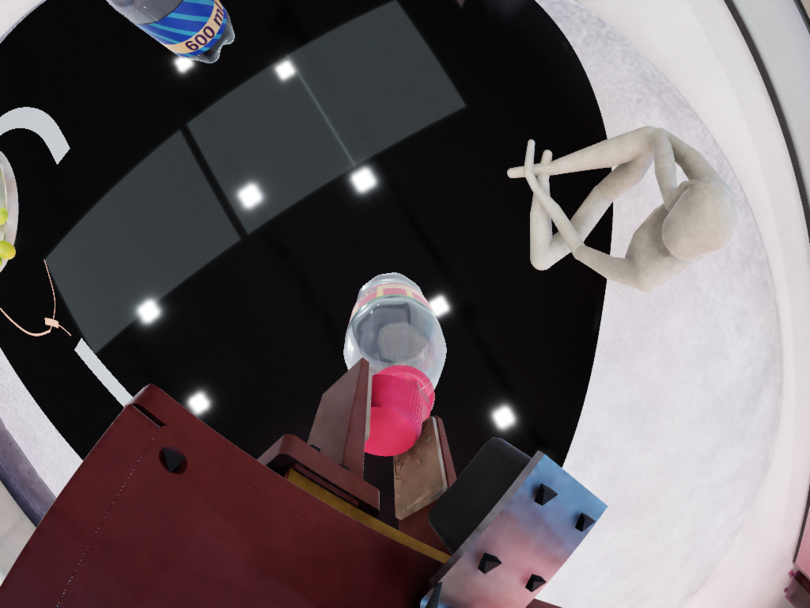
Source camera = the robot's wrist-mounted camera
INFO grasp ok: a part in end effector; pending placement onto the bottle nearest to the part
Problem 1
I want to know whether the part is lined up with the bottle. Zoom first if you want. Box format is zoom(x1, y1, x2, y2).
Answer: zoom(290, 280, 470, 460)
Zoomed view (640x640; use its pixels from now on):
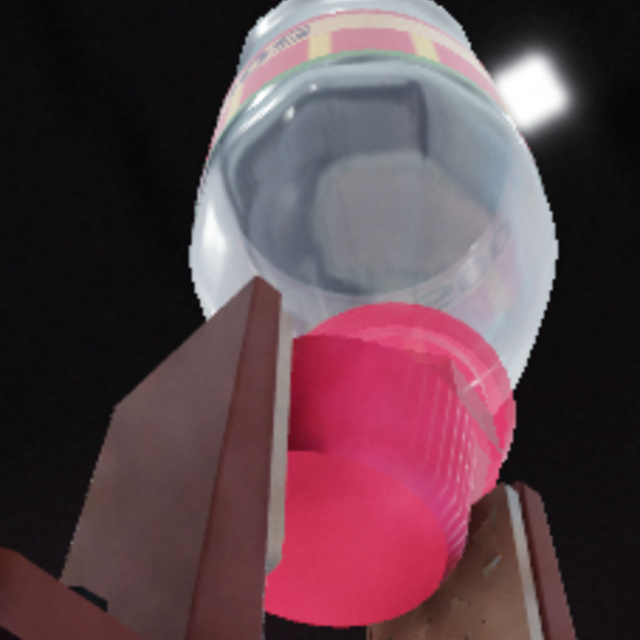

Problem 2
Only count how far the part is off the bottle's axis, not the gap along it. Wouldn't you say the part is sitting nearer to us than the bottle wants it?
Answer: Yes

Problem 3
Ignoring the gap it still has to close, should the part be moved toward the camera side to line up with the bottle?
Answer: No

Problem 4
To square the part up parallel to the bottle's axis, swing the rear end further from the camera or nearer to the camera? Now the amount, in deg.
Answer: 17.0° nearer

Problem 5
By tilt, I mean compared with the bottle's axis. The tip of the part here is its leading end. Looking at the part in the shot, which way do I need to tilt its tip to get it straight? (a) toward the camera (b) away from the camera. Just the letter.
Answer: b

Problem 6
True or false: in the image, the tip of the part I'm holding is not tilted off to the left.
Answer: True

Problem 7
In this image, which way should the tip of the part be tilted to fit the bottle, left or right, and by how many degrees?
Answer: Left, 10.9 degrees
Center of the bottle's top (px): x=398, y=478
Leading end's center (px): x=339, y=438
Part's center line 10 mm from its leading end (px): x=325, y=503
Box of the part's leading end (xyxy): [206, 334, 476, 531]
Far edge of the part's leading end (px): x=355, y=531
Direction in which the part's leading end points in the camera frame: [0.12, -0.49, 0.86]
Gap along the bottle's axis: 7.6 mm
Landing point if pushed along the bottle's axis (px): x=339, y=409
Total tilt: 20.1°
